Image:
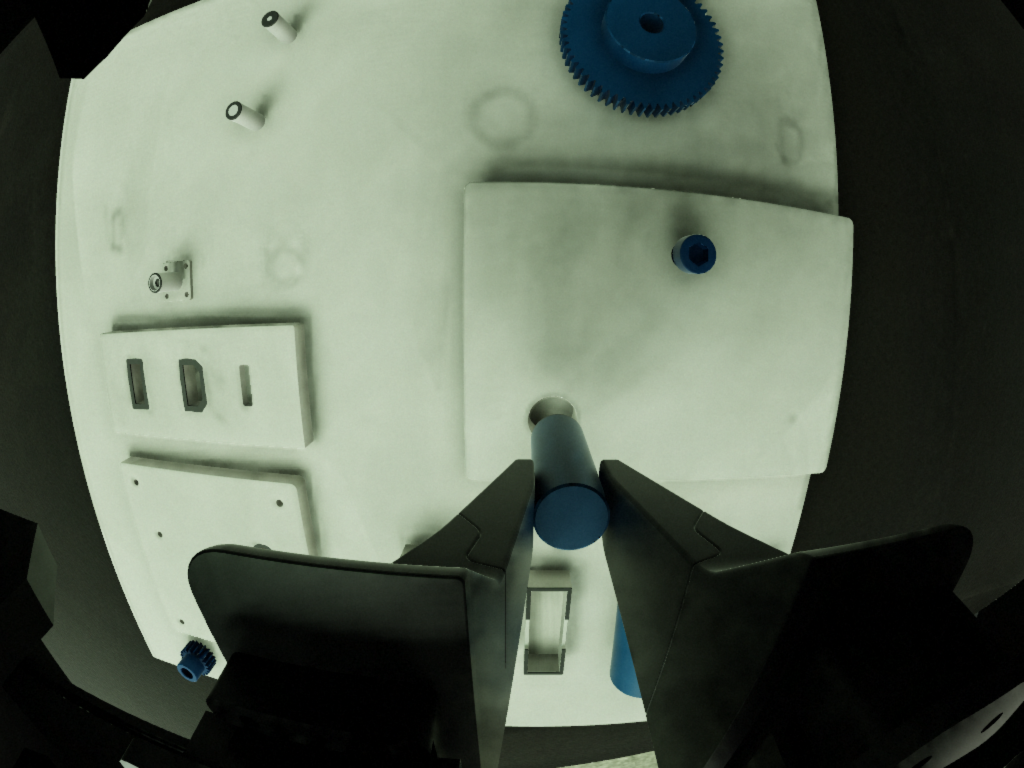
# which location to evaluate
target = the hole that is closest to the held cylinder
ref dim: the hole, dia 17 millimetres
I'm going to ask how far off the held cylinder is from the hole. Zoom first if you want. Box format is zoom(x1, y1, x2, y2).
zoom(460, 370, 690, 600)
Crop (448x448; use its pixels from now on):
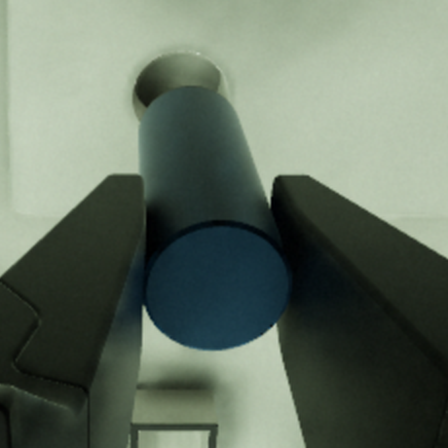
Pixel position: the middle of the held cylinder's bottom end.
(189, 134)
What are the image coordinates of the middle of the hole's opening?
(180, 97)
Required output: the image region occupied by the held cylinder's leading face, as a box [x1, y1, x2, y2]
[138, 84, 240, 181]
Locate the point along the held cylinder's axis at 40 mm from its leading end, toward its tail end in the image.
(210, 250)
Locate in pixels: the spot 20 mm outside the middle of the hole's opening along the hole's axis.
(188, 135)
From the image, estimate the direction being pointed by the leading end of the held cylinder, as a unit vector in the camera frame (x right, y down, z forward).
[0.03, -0.22, 0.97]
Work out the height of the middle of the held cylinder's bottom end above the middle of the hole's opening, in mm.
24.7 mm
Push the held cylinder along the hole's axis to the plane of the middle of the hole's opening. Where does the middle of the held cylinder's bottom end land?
(180, 87)
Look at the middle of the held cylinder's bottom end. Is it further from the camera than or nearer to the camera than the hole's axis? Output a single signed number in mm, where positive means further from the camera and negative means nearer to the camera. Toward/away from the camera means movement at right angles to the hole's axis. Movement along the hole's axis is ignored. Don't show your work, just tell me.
-1.8
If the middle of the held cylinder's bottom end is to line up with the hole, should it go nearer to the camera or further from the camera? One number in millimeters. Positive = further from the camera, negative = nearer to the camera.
+1.8
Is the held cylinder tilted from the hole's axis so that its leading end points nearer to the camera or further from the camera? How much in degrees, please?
0 deg
